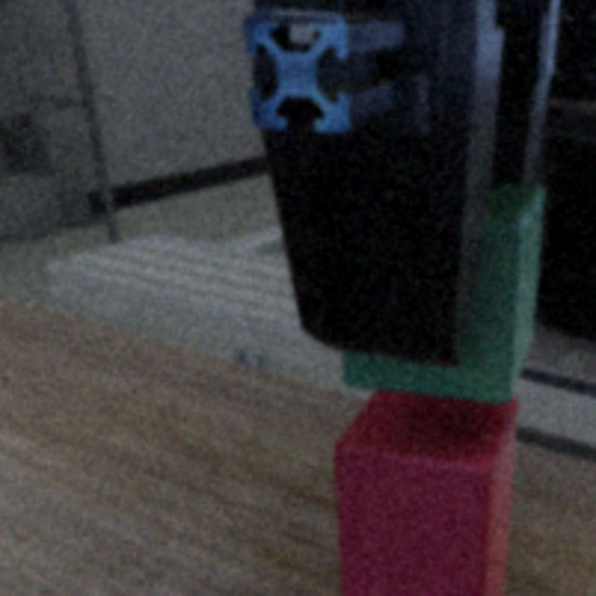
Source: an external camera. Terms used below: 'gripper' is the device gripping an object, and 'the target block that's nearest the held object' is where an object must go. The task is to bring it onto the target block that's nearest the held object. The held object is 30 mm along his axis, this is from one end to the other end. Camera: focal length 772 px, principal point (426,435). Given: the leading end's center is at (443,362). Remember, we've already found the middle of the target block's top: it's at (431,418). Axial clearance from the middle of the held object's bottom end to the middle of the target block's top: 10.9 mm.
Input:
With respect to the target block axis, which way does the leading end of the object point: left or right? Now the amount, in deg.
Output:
Right, 0.3°
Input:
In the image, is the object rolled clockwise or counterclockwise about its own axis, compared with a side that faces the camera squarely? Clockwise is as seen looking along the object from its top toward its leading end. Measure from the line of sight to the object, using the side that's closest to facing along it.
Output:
Clockwise
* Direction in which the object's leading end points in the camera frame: [-0.01, 0.87, 0.50]
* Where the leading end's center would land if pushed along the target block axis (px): (442,414)
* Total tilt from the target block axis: 0.7°
